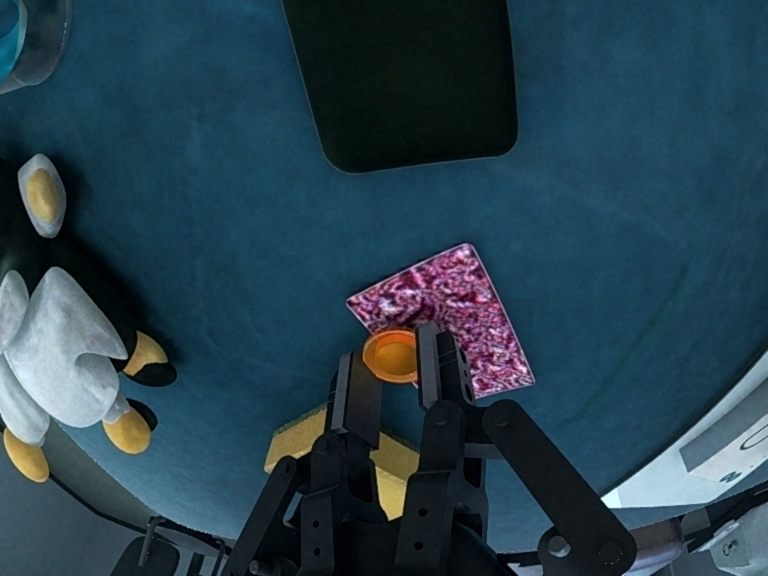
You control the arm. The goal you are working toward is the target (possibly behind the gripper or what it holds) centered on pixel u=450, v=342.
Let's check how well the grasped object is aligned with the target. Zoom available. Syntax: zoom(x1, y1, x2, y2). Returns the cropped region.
zoom(190, 110, 620, 540)
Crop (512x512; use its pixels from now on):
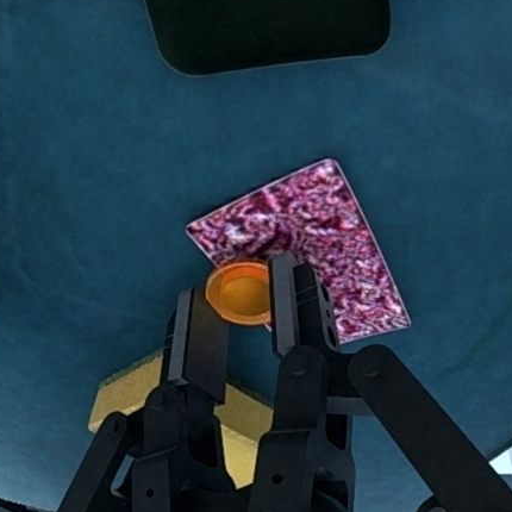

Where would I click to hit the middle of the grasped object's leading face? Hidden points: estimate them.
(249, 287)

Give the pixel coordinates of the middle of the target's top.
(310, 277)

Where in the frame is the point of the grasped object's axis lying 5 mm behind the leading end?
(248, 297)

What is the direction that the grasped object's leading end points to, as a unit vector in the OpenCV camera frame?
[0.08, -0.58, 0.81]

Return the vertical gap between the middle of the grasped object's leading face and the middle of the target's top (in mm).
12.2 mm

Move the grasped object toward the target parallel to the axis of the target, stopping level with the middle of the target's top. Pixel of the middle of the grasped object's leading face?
(251, 264)

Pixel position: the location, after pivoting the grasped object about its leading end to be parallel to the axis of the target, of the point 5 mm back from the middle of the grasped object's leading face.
(248, 297)

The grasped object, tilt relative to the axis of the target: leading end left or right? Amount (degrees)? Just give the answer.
left, 0.8°

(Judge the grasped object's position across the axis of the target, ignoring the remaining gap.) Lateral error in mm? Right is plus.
-22.2 mm

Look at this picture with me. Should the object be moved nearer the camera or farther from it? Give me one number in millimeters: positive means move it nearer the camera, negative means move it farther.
-6.2 mm
